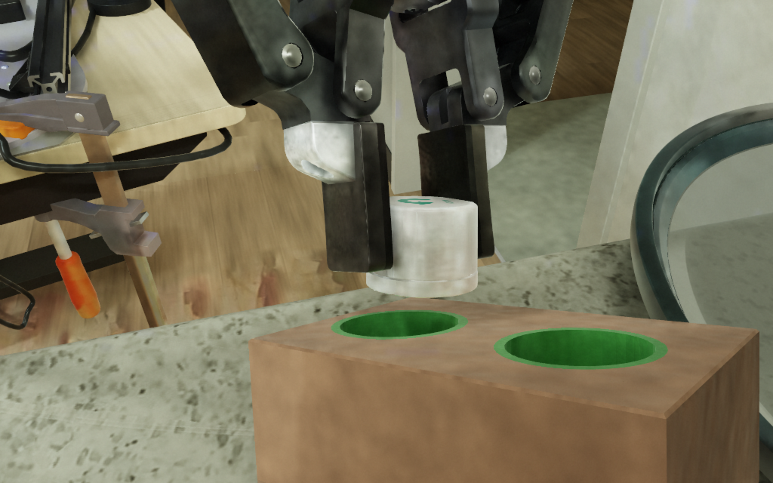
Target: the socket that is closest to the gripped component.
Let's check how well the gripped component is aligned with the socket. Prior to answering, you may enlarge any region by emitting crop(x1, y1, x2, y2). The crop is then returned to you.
crop(260, 120, 510, 370)
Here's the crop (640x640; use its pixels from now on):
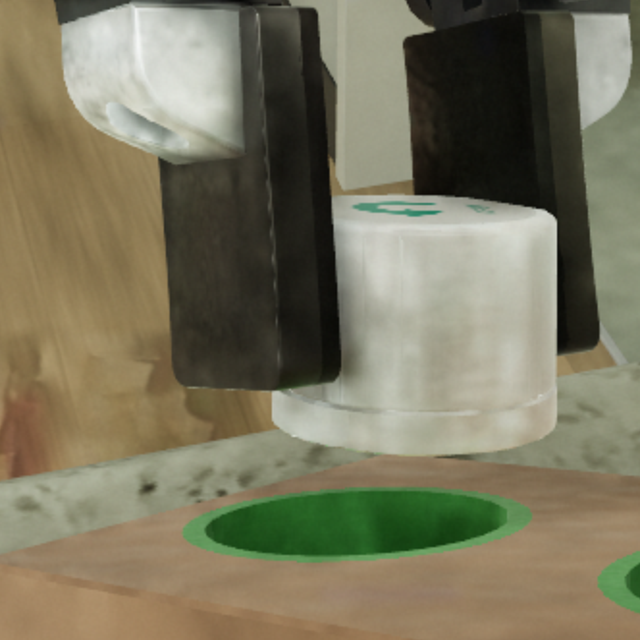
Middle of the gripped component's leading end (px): (413, 419)
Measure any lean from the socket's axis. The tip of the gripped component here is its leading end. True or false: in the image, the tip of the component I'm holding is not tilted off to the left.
False
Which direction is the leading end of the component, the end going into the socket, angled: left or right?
left
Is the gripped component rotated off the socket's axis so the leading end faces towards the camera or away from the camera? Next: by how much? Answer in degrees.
Away, 5°
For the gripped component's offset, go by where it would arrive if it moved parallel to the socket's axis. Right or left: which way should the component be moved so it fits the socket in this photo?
left
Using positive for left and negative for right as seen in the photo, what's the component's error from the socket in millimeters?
-6.5 mm
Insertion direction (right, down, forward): [0.05, 1.00, 0.09]
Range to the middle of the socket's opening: 17.9 cm
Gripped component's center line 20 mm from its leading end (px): (418, 236)
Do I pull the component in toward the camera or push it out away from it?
Pull it in toward the camera, 5.9 mm.
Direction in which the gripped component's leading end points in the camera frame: [-0.02, 0.98, 0.18]
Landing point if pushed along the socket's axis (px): (417, 506)
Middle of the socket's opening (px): (357, 520)
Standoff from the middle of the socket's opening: 9.6 mm
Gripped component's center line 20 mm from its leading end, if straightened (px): (405, 234)
